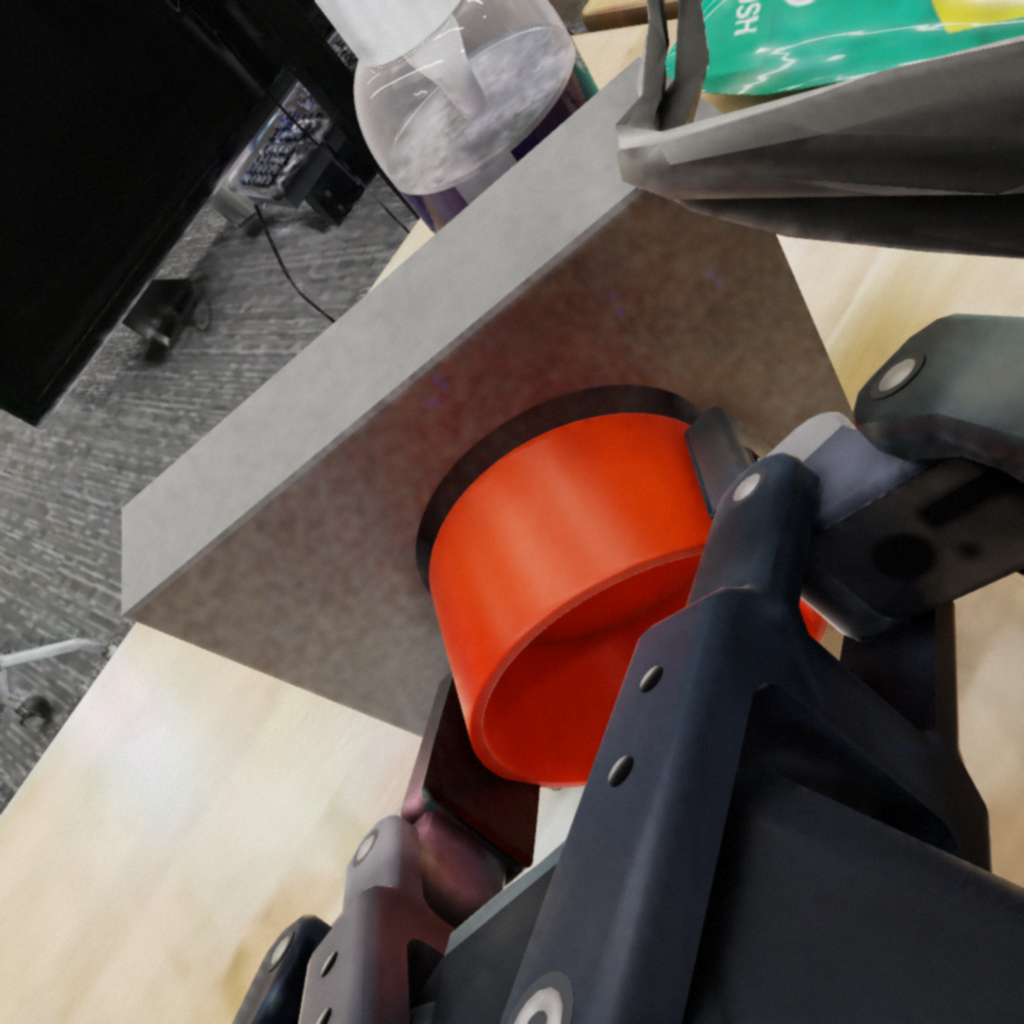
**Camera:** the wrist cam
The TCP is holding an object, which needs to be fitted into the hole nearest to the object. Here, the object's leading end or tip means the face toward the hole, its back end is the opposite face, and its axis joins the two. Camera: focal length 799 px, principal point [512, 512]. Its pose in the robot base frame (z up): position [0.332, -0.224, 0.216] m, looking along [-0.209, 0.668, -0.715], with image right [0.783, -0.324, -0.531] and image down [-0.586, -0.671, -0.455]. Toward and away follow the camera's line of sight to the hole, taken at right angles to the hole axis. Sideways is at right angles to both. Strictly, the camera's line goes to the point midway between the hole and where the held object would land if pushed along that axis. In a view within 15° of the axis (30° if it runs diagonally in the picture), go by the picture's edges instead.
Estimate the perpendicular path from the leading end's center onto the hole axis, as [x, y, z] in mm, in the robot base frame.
[0.6, 0.0, 0.8]
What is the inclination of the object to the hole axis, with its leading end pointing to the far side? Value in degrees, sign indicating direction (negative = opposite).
1.2
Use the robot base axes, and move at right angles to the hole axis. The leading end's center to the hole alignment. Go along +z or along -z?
+z
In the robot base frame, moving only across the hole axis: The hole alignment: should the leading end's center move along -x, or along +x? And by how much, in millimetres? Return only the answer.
0.6 mm +x
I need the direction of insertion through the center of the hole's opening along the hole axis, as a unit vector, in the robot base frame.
[0.00, 1.00, 0.00]
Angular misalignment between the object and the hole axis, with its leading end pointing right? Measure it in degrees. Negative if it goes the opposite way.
0.8
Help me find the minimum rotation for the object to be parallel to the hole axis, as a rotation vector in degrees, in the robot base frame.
[1, 0, 1]
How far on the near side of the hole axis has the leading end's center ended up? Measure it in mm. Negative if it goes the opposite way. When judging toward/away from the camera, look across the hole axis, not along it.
-0.9
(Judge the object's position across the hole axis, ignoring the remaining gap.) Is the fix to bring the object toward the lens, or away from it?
Toward the lens, 0.9 mm.
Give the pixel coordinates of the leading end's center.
[581, 537]
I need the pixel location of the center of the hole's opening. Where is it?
[574, 521]
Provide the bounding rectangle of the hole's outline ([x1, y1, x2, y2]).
[417, 384, 721, 628]
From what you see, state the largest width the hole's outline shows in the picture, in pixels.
330
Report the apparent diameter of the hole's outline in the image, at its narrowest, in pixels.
209
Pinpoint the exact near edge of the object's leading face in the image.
[525, 436]
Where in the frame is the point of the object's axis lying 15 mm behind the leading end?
[612, 596]
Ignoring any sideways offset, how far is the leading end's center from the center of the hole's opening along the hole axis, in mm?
3.5 mm
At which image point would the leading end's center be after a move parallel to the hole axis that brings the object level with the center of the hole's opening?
[574, 524]
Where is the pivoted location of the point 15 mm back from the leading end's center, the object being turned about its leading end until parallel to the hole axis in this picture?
[613, 596]
